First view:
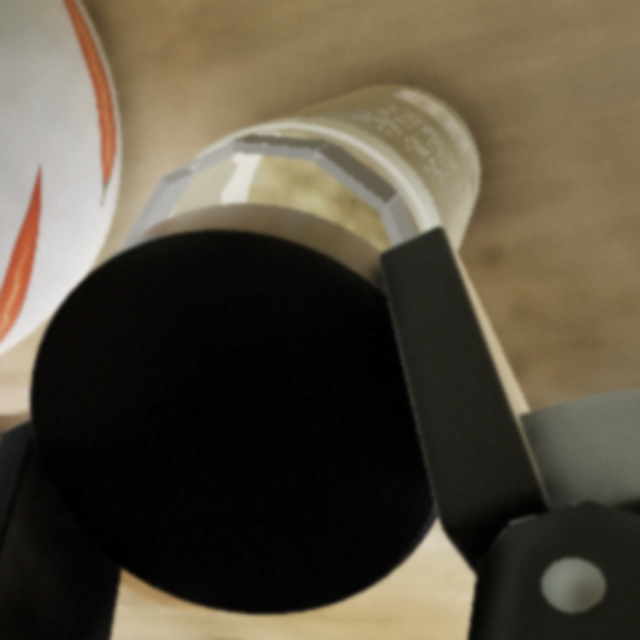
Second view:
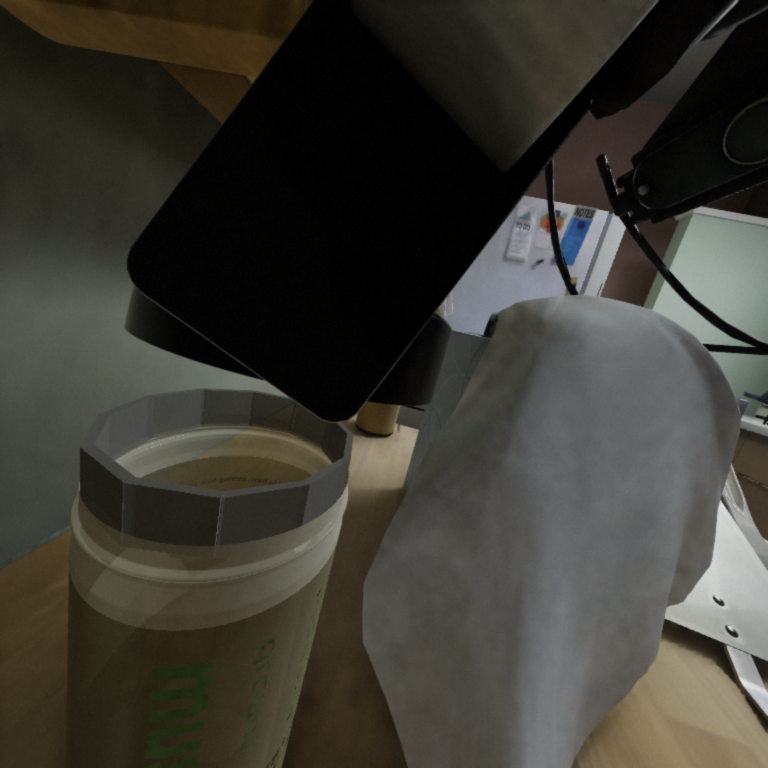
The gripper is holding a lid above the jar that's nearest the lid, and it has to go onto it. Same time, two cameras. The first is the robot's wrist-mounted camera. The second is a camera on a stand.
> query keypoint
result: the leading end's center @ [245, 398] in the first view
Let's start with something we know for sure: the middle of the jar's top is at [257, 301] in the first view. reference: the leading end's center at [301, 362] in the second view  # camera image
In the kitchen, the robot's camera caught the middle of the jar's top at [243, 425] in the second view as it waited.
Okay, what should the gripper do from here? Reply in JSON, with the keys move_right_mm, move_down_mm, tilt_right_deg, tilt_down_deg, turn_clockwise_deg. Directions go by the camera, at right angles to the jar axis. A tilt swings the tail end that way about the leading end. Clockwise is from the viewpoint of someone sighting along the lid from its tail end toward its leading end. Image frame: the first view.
{"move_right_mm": -3.9, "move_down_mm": -8.1, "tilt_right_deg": -7, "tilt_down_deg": 0, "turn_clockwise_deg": 0}
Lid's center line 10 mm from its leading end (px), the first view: [227, 432]
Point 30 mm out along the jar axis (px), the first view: [170, 379]
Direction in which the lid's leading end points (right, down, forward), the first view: [0.31, -0.41, 0.86]
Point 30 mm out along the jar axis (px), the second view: [264, 266]
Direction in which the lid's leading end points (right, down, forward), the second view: [-0.27, 0.96, 0.11]
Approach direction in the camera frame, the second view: [-0.23, 0.95, 0.22]
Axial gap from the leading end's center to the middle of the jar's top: 14.8 mm
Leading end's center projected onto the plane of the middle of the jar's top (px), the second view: [289, 434]
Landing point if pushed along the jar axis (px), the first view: [279, 358]
